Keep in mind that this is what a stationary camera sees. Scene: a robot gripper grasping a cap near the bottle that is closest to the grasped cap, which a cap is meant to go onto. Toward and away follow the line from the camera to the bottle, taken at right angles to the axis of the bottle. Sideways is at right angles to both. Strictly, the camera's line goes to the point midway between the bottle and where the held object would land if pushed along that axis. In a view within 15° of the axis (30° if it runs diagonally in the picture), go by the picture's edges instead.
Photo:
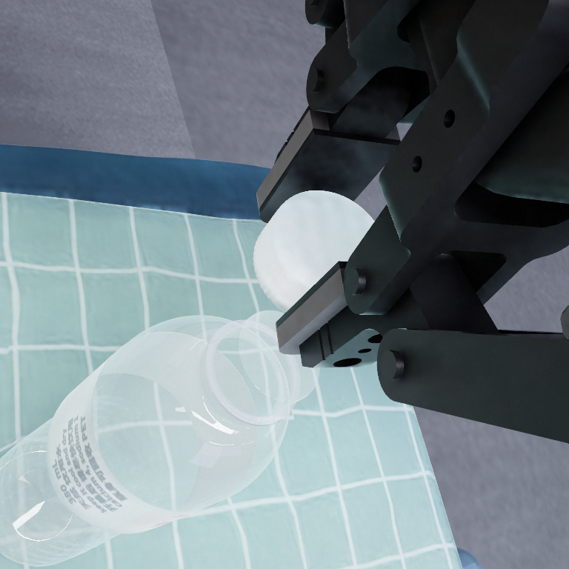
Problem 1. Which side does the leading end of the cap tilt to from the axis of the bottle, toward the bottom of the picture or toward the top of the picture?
Down
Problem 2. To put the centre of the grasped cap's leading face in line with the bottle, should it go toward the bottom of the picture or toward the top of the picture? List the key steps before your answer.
Leading end at (310, 268), bottle at (280, 354)
Gap along the axis ≈ 22.4 mm
Pushed straight on, it lands at (262, 303)
Its miss has a component of 52.4 px toward the top of the picture
Scale that way ≈ 3.7 px/mm
Offset = 52.4 / 3.7 = 14.2 mm
Final answer: Down
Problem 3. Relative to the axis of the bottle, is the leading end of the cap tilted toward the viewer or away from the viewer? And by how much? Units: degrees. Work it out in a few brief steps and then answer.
Leading end at (310, 268)
10 mm back along its center line: (326, 249)
If it were straight, that would be at (334, 250)
The difference has a component of 5.4 px toward the viewer
At about 2.78 px/mm, that's 5.4 / 2.78 = 1.9 mm
Its rear end leans asin(1.9 / 10) = 11° that way, so its leading end points away from the viewer
Final answer: 11° away
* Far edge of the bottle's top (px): (309, 333)
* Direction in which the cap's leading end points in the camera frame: [-0.36, 0.43, 0.83]
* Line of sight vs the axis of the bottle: 40°
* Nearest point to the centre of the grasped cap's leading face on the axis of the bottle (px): (331, 323)
